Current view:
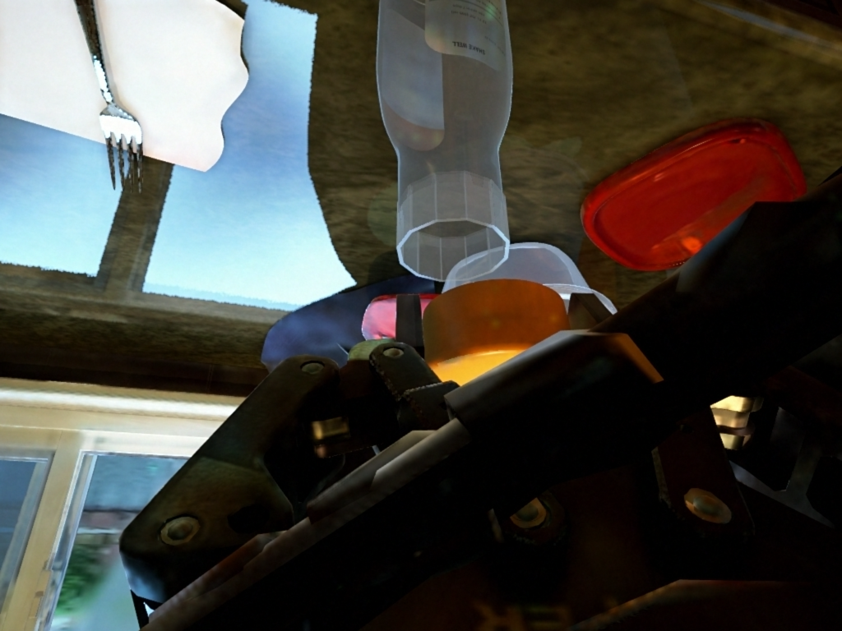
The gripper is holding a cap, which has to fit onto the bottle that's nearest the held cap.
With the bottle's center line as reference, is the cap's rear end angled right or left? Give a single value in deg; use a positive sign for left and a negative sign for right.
-1
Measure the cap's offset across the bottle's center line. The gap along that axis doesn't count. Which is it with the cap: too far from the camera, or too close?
Too close to the camera, 6.9 mm.
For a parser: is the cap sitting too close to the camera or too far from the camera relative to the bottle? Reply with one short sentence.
It is too close to the camera.
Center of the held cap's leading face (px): [492, 314]
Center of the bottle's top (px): [453, 252]
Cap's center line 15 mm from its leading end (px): [497, 357]
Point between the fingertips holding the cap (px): [491, 318]
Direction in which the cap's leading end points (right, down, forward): [-0.03, -0.89, 0.45]
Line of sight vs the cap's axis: 63°
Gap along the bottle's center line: 29.6 mm
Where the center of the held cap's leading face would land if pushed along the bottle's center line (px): [486, 238]
